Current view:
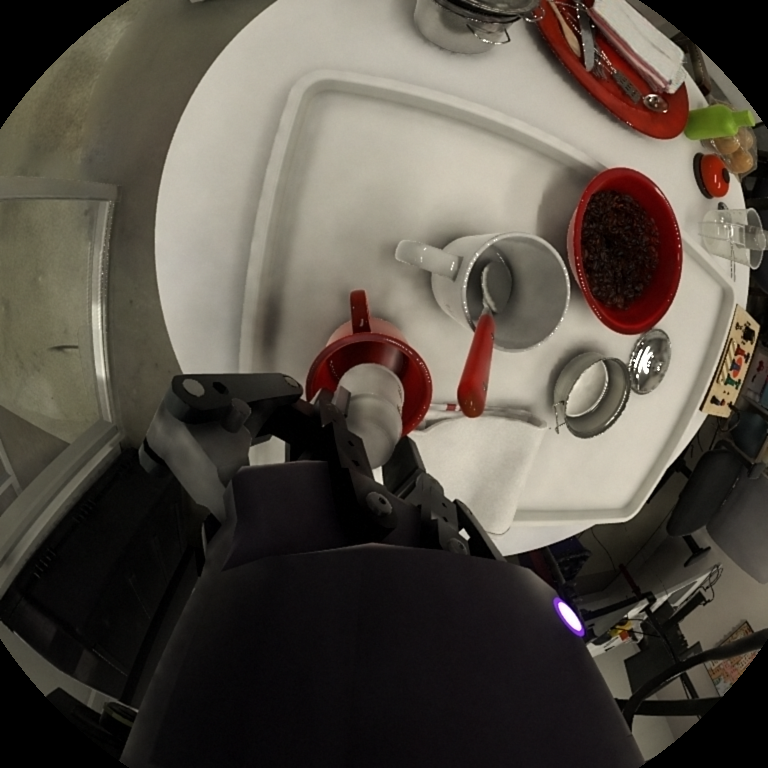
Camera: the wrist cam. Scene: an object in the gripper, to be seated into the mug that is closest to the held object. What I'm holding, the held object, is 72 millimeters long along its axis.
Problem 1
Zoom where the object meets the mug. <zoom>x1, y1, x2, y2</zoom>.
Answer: <zoom>280, 250, 520, 490</zoom>
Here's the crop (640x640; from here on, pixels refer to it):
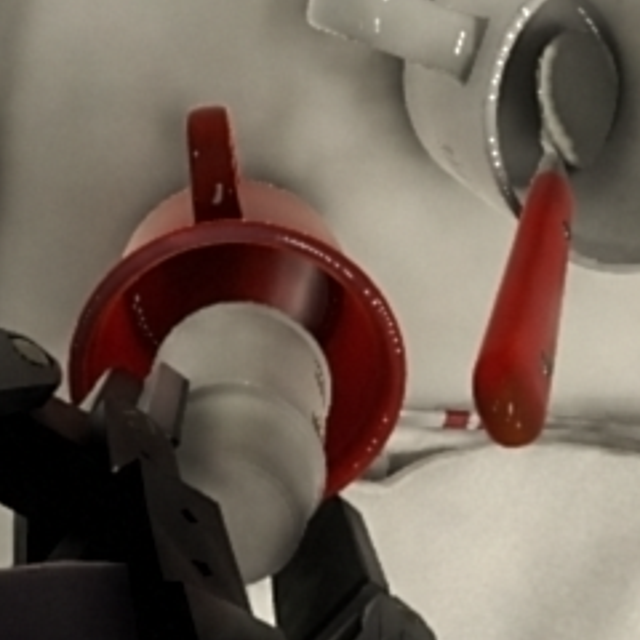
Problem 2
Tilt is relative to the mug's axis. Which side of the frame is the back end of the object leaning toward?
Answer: Left
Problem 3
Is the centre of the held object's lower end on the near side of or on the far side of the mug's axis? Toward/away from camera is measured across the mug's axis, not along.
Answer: near side
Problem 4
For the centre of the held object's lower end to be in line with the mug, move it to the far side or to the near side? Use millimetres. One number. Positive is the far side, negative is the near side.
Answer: 5.4
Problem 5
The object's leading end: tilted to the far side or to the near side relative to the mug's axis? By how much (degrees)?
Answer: far side, 5.2°
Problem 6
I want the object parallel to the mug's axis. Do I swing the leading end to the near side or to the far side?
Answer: near side
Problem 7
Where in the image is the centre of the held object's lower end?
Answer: (240, 388)
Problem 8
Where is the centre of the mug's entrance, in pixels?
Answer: (238, 389)
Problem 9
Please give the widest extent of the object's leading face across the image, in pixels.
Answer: 179 px
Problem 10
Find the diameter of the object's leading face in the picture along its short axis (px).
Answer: 166 px
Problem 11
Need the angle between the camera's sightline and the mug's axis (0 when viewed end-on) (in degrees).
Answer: 25.9°
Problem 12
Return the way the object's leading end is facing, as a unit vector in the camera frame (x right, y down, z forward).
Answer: [0.00, -0.32, 0.95]
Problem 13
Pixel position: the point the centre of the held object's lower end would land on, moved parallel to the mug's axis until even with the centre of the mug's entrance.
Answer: (240, 371)
